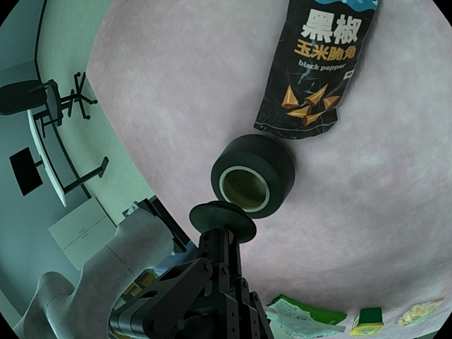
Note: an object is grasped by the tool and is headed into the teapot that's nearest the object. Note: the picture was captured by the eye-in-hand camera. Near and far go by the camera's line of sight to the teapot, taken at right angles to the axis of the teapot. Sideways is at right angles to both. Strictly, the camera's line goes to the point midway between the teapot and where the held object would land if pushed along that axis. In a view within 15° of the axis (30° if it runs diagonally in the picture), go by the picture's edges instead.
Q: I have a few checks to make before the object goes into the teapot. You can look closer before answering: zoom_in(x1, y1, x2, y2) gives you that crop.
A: zoom_in(180, 150, 290, 260)
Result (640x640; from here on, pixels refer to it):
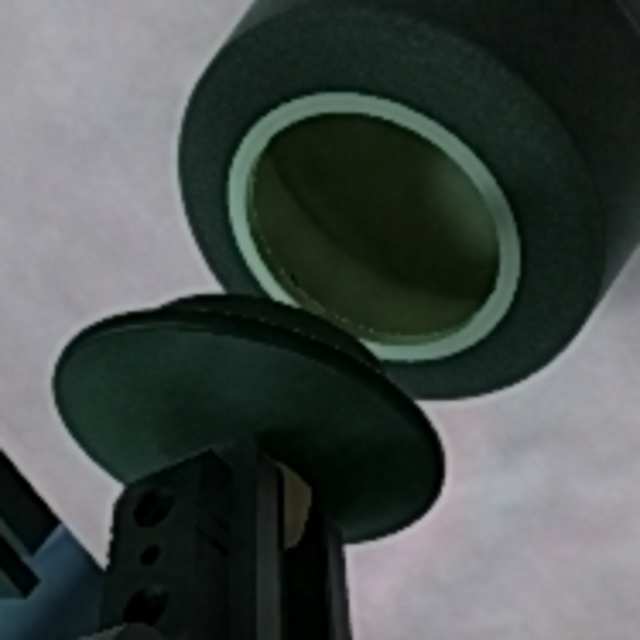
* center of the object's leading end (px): [263, 380]
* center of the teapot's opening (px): [367, 236]
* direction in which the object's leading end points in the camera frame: [0.25, -0.64, 0.73]
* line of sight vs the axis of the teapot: 40.3°
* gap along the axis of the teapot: 42 mm
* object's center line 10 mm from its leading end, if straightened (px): [233, 421]
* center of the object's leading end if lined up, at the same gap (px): [263, 379]
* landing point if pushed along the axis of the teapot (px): [367, 237]
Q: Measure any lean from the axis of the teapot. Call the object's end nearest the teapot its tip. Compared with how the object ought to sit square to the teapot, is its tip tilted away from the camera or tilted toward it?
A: Toward it
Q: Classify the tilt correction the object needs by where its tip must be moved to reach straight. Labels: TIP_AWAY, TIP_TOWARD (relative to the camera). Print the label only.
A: TIP_AWAY
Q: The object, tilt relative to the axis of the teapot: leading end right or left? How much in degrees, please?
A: 15.4° left
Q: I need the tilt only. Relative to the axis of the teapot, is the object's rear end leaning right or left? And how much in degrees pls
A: 15.4° right
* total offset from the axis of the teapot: 0 mm
